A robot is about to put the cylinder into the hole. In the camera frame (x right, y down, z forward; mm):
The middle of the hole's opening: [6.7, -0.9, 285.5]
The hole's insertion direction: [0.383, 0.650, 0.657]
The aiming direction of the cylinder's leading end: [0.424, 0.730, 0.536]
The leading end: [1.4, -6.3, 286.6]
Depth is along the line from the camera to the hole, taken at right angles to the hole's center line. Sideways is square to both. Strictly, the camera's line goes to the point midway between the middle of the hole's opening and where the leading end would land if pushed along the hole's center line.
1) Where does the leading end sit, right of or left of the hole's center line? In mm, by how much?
2.0 mm left

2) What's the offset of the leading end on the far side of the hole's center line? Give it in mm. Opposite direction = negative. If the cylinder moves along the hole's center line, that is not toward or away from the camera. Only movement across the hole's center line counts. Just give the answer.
5.6

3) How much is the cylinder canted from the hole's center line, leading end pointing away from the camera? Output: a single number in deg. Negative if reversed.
-9
